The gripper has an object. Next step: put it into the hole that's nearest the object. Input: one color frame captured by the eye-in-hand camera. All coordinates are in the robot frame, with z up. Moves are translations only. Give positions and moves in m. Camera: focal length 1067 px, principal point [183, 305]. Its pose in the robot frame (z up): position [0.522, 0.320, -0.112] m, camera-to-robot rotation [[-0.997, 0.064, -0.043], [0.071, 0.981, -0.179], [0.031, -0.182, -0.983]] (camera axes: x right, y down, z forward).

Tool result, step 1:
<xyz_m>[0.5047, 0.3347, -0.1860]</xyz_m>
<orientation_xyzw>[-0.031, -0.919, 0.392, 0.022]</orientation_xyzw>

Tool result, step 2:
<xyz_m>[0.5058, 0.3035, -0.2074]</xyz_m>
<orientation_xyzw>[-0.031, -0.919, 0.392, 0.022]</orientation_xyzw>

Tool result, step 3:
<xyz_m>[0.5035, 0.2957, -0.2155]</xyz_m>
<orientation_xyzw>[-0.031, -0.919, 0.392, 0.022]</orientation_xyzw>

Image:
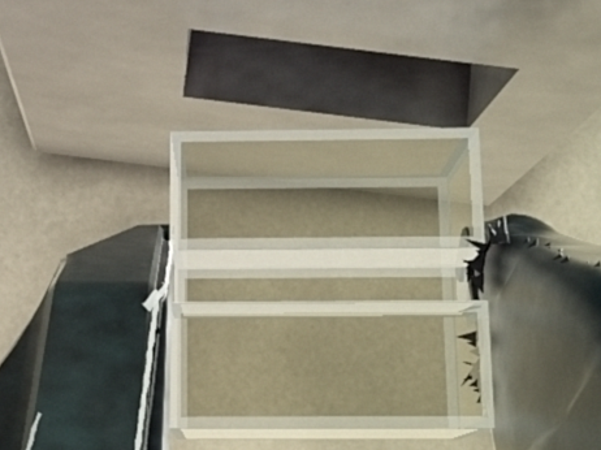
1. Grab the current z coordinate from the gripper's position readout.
-0.2155 m
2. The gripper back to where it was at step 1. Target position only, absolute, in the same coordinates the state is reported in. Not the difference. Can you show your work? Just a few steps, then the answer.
Now at [0.5035, 0.2957, -0.2155]
Move by [0.0012, 0.0390, 0.0295]
x: 0.5035 + 0.0012 = 0.5047
y: 0.2957 + 0.0390 = 0.3347
z: -0.2155 + 0.0295 = -0.1860
Final answer: [0.5047, 0.3347, -0.1860]
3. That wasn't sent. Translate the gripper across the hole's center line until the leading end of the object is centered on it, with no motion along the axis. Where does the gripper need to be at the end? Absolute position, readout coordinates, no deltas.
[0.5026, 0.2959, -0.2117]
